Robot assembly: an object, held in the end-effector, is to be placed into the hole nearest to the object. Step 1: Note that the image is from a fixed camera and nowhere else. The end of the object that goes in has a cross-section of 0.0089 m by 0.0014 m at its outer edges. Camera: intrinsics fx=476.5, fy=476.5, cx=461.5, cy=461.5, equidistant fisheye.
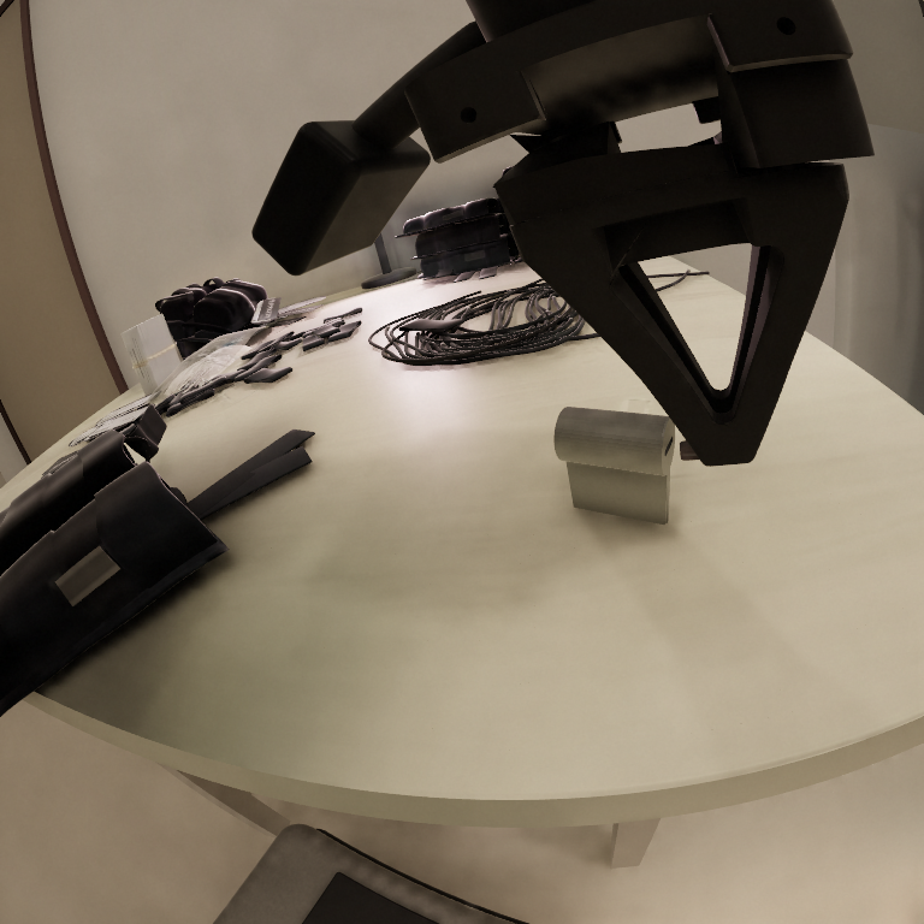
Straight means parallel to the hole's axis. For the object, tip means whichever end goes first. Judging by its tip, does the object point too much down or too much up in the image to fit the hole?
down
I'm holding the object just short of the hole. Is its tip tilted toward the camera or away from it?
Toward the camera.
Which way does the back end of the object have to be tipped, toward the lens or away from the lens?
Toward the lens
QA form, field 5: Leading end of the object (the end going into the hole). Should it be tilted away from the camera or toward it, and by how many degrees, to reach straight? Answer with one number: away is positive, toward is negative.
5°
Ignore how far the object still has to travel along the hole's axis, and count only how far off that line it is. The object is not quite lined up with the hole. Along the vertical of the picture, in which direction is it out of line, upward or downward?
Downward
